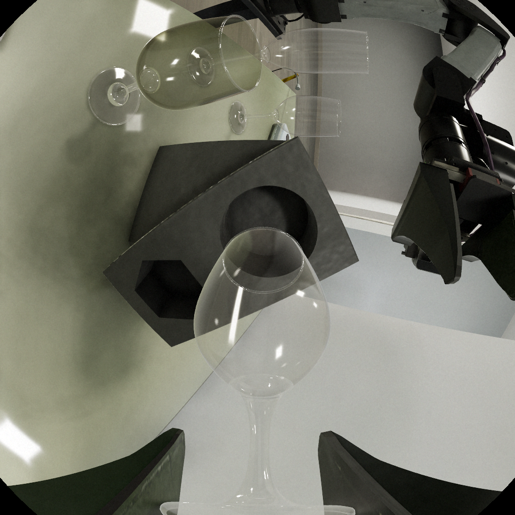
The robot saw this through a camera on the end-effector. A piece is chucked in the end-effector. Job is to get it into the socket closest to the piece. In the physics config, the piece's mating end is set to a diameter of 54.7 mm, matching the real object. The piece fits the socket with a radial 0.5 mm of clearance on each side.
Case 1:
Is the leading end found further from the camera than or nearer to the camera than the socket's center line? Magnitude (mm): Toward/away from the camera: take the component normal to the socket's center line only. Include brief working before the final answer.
Leading end at x=263, y=262, socket at x=268, y=234
Gap along the axis ≈ 8.9 mm
Pushed straight in, it lands at x=263, y=255
Its miss has a component of 20.8 px further from the camera
Scale that way ≈ 1.61 px/mm
Offset = 20.8 / 1.61 = 12.9 mm
Answer: 12.9 mm further
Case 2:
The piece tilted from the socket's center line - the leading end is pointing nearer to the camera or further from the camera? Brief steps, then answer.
Leading end at x=263, y=262
50 mm back along its center line: x=262, y=339
If it were straight, that would be at x=262, y=324
The difference has a component of 15.6 px further from the camera
At about 1.85 px/mm, that's 15.6 / 1.85 = 8.4 mm
Its rear end leans asin(8.4 / 50) = 10° that way, so its leading end points nearer to the camera
Answer: nearer
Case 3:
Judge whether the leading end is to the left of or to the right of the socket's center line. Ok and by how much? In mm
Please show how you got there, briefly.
Leading end at x=263, y=262, socket at x=268, y=234
Gap along the axis ≈ 8.9 mm
Pushed straight in, it lands at x=263, y=255
Its miss has a component of 6.1 px to the left
Scale that way ≈ 1.75 px/mm
Offset = 6.1 / 1.75 = 3.5 mm
Answer: 3.5 mm left
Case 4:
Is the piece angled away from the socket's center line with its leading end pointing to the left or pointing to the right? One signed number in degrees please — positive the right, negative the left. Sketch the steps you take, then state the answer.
Leading end at x=263, y=262
50 mm back along its center line: x=262, y=339
If it were straight, that would be at x=262, y=324
The difference has a component of 0.9 px to the left
At about 2.63 px/mm, that's 0.9 / 2.63 = 0.3 mm
Its rear end leans asin(0.3 / 50) = 0° that way
Answer: 0
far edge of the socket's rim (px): x=269, y=277
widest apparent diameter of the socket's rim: 98 px
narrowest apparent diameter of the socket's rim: 91 px
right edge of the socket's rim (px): x=317, y=234
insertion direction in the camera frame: [0.03, -0.44, 0.90]
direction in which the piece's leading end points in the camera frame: [0.03, -0.58, 0.81]
